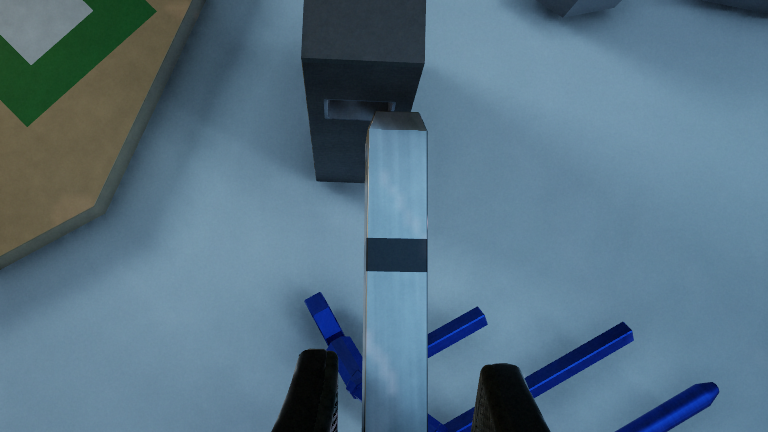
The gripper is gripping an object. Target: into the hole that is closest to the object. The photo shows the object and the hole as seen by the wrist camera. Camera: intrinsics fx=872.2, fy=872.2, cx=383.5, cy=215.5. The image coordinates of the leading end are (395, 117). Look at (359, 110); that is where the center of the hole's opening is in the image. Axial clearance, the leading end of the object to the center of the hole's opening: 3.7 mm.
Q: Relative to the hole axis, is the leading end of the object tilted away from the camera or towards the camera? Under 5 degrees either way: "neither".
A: neither

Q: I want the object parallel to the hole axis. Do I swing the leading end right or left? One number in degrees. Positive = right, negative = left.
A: 1.1

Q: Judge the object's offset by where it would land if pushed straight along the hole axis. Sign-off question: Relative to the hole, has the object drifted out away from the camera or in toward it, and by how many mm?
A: In toward the camera, 9 mm

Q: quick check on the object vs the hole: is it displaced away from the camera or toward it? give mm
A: toward the camera, 9 mm

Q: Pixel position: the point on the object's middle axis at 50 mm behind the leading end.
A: (393, 386)

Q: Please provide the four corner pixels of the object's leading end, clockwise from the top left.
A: (372, 109), (422, 110), (417, 125), (370, 123)

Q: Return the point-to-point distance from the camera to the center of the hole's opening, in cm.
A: 17.6 cm

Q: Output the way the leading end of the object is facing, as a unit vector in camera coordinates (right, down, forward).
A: [0.01, -0.98, 0.18]

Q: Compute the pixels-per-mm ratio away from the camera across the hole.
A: 1.4

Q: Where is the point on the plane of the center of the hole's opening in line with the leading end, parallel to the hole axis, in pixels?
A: (396, 98)
